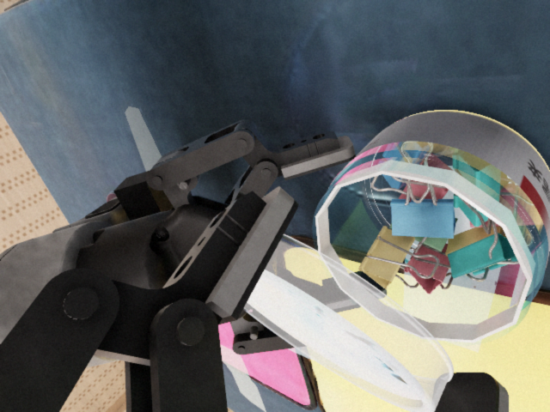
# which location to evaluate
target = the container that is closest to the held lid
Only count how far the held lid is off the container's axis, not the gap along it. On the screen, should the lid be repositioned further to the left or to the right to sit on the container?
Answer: It should be repositioned further to the right.

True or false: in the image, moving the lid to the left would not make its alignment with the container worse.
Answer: False

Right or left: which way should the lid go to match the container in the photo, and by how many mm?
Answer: Right, 21.9 mm

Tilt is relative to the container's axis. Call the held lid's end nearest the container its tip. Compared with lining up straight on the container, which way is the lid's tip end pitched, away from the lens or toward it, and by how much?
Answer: Toward the lens, 20°

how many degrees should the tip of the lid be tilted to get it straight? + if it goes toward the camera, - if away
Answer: -20°

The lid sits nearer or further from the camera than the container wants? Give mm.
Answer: Nearer, 1.5 mm.

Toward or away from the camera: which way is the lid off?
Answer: Toward the camera

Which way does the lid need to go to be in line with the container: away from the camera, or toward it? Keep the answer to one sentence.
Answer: It needs to go away from the camera.
